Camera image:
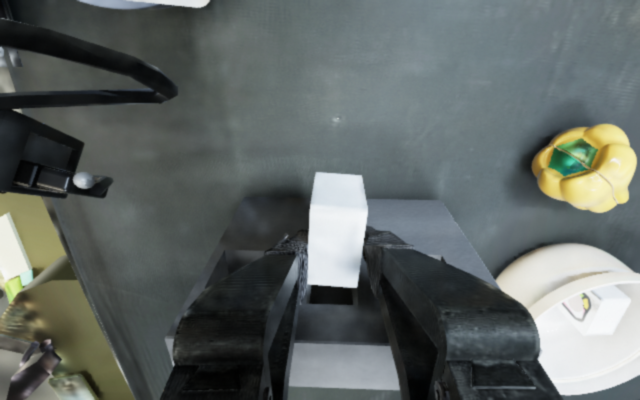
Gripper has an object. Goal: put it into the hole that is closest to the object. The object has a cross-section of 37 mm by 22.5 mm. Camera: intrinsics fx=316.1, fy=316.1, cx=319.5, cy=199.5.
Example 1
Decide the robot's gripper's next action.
Tilt the object's rear end 3° left, pivoting on its leading end. Then slide it straight in.

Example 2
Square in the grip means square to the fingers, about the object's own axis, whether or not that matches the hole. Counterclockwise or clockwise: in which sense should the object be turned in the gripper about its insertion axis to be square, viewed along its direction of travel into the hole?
Counterclockwise

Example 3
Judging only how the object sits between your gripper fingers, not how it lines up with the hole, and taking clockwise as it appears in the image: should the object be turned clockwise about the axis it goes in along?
No

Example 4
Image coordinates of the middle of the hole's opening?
(332, 275)

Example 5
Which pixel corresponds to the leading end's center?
(332, 261)

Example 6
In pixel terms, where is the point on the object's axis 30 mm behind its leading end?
(337, 206)

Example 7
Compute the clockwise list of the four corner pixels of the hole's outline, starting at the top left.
(310, 251), (353, 252), (358, 305), (305, 303)

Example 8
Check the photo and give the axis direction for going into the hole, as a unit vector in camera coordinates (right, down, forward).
[0.00, 0.89, 0.45]

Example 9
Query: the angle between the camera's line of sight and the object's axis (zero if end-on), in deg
52°

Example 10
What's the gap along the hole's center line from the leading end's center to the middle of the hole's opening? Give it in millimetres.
8.6 mm

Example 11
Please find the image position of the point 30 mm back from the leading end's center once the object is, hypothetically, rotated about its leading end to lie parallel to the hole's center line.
(333, 206)

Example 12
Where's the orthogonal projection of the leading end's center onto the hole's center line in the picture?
(332, 261)

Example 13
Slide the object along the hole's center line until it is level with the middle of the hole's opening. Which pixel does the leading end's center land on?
(331, 275)
